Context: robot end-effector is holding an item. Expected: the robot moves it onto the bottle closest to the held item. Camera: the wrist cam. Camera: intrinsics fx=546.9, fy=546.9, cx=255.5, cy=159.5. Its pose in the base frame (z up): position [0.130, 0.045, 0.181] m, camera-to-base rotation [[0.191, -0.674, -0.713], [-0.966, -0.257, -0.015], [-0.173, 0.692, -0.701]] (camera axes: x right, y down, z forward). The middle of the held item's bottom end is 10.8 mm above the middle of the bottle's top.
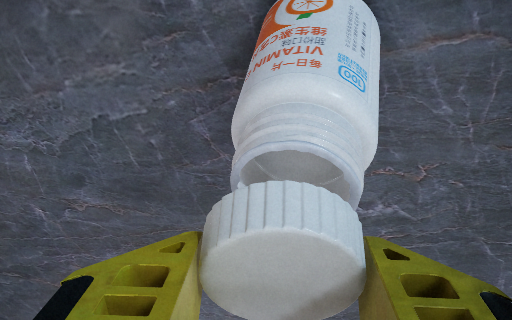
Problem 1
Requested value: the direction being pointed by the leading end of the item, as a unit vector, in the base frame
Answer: [-0.05, 0.12, -0.99]

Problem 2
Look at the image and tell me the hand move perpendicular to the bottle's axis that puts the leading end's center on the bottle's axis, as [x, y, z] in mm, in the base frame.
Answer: [5.8, -0.3, 0.0]

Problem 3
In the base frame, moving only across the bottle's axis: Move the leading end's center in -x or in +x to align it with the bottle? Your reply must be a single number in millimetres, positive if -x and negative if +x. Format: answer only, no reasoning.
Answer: -5.8

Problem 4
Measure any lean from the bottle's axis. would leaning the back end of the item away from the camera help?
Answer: yes

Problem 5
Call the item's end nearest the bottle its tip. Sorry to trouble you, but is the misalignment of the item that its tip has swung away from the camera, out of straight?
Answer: Yes

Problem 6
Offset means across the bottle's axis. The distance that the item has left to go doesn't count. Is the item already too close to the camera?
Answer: No

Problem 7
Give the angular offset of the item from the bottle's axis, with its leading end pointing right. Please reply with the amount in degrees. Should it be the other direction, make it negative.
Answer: -7

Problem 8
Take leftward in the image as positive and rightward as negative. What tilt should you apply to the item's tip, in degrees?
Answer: -7°

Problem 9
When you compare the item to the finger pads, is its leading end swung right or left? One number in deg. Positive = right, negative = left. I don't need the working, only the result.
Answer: 0
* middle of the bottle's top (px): [293, 191]
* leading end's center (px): [282, 235]
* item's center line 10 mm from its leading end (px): [282, 266]
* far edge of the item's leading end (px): [275, 280]
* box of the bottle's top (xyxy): [229, 142, 361, 234]
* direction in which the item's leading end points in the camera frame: [0.05, -0.69, 0.73]
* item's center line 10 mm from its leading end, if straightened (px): [277, 266]
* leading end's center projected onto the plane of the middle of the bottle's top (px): [287, 204]
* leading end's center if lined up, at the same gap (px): [288, 222]
